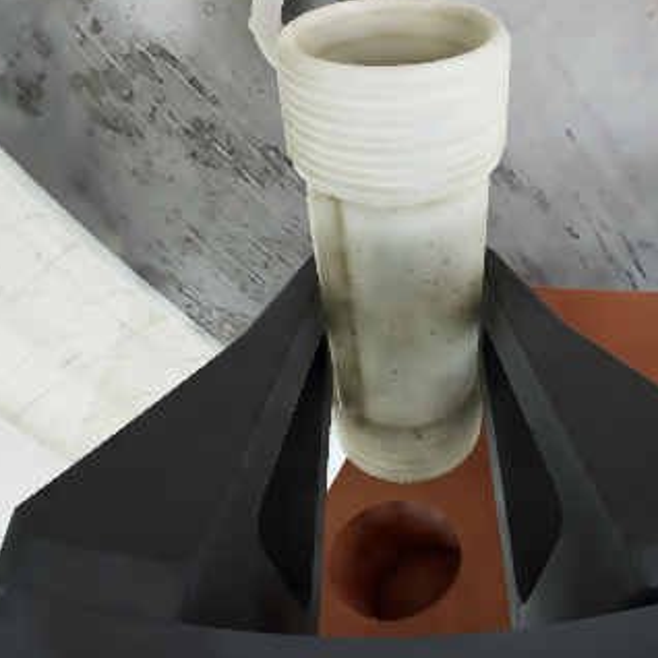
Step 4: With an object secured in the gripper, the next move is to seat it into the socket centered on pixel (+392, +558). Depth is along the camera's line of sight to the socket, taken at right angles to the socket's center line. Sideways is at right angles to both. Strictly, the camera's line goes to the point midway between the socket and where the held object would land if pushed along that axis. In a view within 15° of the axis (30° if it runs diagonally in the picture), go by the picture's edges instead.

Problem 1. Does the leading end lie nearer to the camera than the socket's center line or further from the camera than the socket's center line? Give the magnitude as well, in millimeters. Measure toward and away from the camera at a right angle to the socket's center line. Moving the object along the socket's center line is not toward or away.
8.0 mm further

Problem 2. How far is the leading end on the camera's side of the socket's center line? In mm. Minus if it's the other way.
-8.0

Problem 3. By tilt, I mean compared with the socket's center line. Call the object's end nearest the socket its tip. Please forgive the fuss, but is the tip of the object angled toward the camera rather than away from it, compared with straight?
No

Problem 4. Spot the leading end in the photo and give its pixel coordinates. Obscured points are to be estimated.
(407, 424)

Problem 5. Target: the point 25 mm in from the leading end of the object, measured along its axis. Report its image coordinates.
(405, 351)

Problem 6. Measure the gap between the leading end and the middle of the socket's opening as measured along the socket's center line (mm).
33.4

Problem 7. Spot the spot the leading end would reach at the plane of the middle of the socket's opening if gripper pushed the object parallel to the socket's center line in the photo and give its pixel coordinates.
(446, 491)

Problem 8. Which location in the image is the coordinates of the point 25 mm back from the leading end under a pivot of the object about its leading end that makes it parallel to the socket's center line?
(369, 353)
